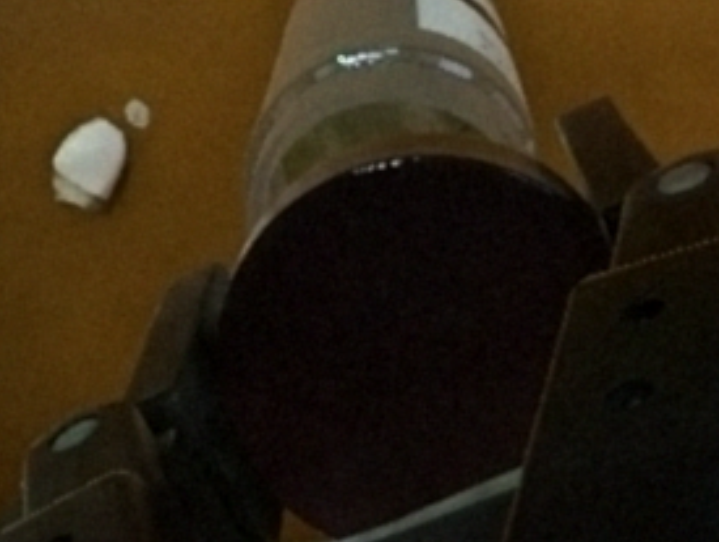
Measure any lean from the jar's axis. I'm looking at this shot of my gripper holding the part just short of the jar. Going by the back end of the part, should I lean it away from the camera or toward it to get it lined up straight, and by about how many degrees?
Away from the camera, 8.6°
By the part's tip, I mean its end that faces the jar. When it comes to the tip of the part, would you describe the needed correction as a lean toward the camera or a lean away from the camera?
Toward
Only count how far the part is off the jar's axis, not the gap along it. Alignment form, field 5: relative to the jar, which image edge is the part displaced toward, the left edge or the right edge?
Right edge
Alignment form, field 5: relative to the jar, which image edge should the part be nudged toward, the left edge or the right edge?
Left edge
